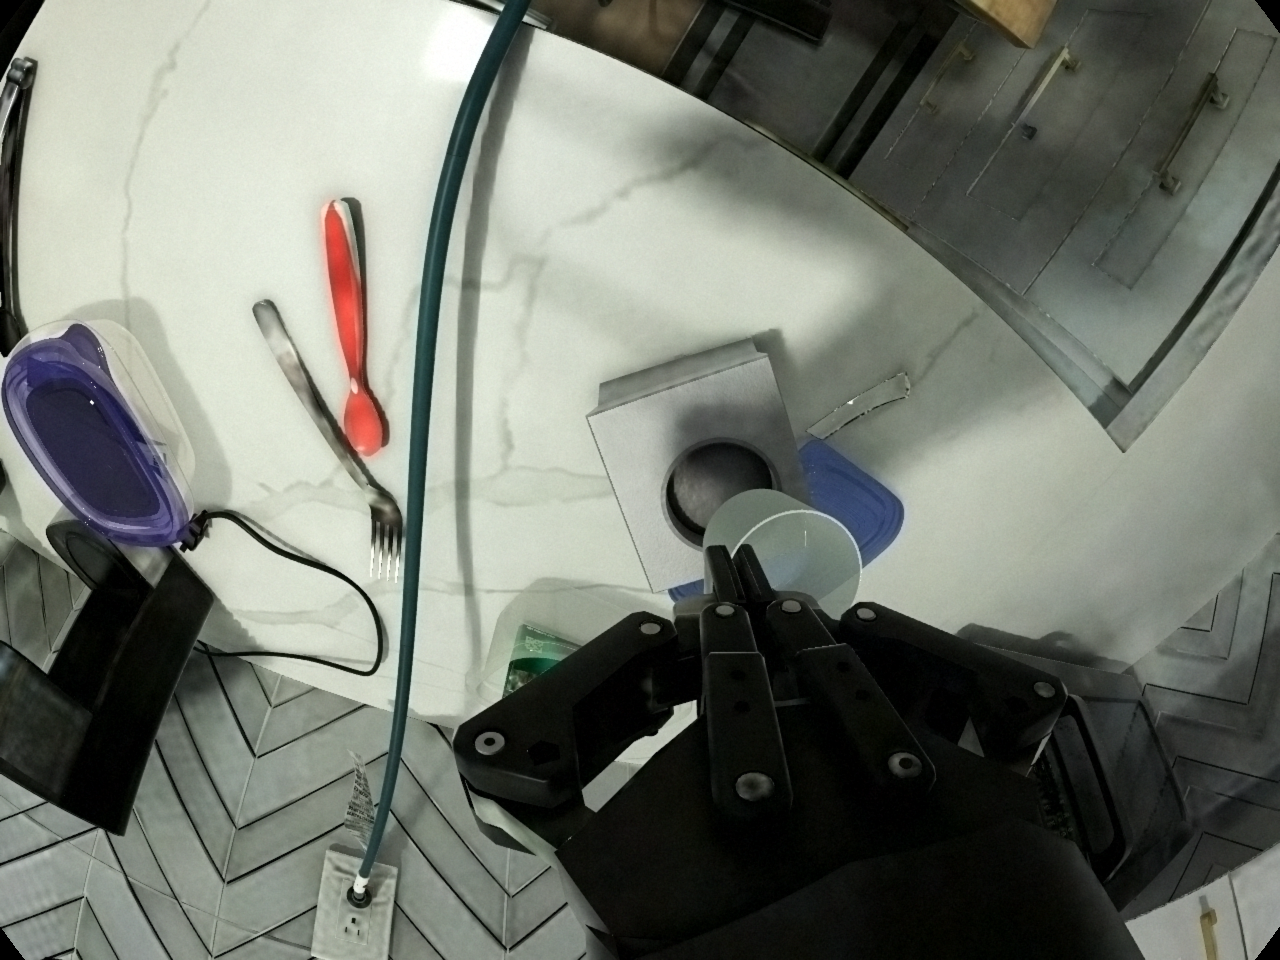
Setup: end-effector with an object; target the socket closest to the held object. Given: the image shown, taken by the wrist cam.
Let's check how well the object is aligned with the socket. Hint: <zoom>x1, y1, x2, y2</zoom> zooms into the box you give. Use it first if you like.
<zoom>610, 370, 890, 650</zoom>
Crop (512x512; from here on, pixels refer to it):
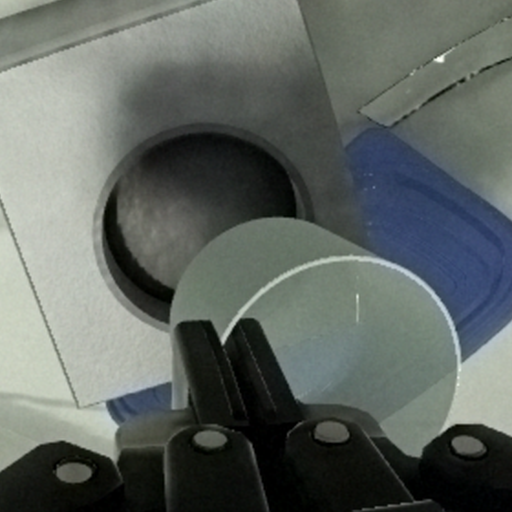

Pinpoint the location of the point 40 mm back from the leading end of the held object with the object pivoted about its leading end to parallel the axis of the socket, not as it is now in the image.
x=296, y=398

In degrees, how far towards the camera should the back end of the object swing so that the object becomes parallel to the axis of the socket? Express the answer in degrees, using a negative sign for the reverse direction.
-3

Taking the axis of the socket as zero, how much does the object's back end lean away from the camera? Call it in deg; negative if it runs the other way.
-3

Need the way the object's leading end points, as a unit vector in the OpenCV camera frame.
[-0.05, -0.15, 0.99]

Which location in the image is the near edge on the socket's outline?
x=174, y=137

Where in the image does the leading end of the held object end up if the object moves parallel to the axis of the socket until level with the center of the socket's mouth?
x=261, y=295

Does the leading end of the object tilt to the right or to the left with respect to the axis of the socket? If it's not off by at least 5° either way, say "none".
left

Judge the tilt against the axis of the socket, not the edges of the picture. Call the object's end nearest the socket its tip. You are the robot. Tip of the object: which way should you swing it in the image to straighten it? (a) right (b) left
a

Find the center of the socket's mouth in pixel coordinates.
x=204, y=233

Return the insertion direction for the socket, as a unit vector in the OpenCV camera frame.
[0.08, -0.25, 0.96]

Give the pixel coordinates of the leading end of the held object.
x=269, y=317

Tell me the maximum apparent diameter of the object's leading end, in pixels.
203 px

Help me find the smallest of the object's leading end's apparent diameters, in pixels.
186 px

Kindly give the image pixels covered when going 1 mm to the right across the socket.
4.4

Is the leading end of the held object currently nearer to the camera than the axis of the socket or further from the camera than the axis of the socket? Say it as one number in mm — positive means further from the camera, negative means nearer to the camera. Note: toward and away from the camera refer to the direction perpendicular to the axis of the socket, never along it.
18.2

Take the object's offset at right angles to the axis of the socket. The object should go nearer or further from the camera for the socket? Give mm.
Nearer, 18.2 mm.

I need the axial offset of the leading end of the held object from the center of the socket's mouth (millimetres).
14.1 mm

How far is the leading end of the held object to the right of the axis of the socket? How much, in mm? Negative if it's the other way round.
8.5

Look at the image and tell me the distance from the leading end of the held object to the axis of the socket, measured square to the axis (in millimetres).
20.1 mm
